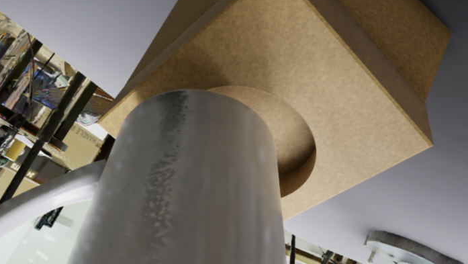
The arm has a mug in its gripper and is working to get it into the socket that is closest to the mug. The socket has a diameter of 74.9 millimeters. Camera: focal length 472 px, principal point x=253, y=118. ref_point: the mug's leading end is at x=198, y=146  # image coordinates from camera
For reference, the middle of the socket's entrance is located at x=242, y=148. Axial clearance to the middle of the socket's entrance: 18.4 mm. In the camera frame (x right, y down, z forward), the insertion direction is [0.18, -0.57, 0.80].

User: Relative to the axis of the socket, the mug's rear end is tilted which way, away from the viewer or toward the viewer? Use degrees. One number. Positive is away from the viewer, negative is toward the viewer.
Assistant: 5
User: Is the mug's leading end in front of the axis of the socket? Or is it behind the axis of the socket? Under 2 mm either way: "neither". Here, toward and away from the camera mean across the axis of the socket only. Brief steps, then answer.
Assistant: Leading end at x=198, y=146, socket at x=242, y=148
Gap along the axis ≈ 18.4 mm
Pushed straight in, it lands at x=208, y=123
Its miss has a component of 11.8 px toward the viewer
Scale that way ≈ 1.53 px/mm
Offset = 11.8 / 1.53 = 7.7 mm
Final answer: In front
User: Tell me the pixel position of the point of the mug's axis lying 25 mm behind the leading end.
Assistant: x=192, y=188
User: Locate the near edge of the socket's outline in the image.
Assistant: x=266, y=91
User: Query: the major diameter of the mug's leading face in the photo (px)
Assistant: 153
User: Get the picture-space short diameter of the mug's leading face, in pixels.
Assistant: 105
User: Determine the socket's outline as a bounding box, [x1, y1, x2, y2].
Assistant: [171, 86, 315, 202]
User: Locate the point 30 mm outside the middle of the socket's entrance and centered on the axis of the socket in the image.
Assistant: x=229, y=189
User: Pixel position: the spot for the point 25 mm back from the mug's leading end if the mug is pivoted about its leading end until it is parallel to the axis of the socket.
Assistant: x=182, y=182
